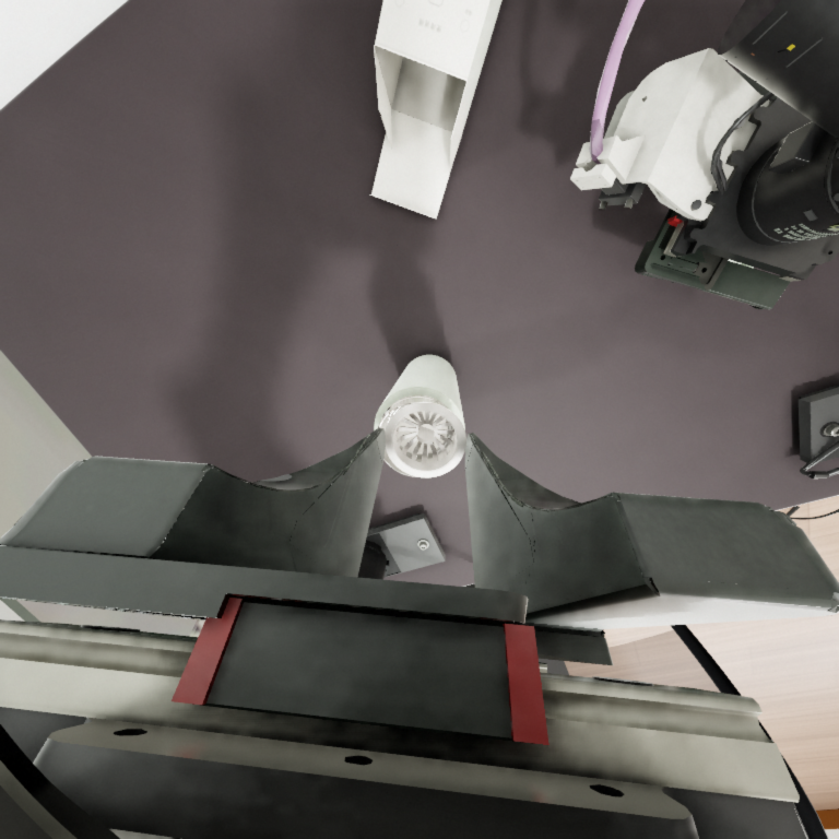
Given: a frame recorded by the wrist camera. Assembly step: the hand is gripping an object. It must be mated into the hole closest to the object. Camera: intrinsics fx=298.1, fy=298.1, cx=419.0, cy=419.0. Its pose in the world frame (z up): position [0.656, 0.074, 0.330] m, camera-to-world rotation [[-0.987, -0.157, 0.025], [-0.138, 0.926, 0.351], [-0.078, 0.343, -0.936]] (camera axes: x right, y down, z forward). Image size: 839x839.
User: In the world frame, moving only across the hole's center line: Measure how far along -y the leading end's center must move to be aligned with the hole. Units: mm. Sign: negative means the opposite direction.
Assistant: -13
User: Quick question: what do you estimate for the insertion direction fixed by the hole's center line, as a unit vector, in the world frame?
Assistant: [0.00, 0.00, -1.00]
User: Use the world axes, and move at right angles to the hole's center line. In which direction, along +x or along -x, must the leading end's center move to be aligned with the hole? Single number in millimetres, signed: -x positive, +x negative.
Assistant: -5
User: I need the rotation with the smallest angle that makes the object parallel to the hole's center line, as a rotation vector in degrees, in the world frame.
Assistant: [0, 0, 0]
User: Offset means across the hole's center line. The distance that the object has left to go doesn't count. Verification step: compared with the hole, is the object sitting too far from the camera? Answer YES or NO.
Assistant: NO
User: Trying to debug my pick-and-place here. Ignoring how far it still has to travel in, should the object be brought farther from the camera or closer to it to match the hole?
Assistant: Farther
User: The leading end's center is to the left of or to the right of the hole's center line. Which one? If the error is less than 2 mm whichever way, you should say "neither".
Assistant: Right
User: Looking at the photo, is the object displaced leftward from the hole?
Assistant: No
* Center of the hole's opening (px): (416, 441)
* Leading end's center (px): (426, 429)
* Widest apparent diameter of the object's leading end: 54 px
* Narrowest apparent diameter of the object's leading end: 50 px
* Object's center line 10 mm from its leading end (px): (425, 436)
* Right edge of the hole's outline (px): (455, 448)
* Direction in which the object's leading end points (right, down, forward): [0.08, -0.35, 0.93]
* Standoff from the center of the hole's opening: 9 mm
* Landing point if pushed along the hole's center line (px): (427, 423)
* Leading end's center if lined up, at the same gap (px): (415, 448)
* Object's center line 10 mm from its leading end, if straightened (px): (425, 436)
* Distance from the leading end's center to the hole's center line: 14 mm
